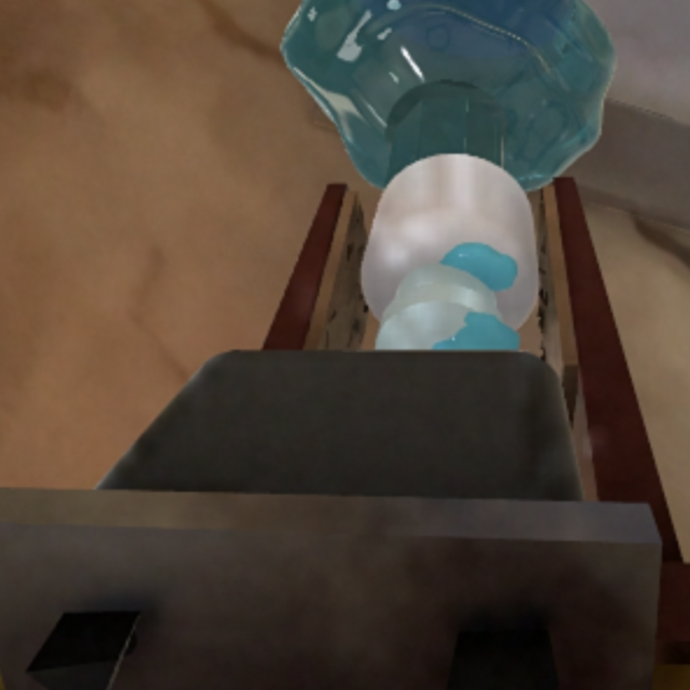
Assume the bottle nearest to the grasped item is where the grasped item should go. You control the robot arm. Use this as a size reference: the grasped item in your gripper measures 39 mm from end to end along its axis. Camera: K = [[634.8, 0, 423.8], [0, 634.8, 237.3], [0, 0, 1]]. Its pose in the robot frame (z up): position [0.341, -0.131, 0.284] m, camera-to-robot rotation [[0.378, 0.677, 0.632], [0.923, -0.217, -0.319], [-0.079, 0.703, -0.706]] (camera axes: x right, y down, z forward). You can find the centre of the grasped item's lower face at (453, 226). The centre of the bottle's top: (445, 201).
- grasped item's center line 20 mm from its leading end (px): (449, 284)
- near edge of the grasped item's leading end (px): (459, 153)
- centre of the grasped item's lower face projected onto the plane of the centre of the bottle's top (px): (455, 201)
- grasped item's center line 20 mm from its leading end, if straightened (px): (448, 304)
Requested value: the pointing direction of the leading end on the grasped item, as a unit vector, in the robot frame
[0.23, -0.09, -0.97]
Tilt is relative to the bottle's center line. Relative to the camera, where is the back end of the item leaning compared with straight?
Toward the camera
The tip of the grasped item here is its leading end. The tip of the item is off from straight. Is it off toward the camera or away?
away
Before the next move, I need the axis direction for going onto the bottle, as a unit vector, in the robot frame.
[0.00, 0.00, -1.00]
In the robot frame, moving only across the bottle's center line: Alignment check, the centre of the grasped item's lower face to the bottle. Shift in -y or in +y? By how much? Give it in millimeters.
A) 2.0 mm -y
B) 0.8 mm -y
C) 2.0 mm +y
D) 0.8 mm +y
A
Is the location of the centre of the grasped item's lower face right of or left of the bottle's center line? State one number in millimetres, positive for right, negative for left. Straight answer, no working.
+2.1
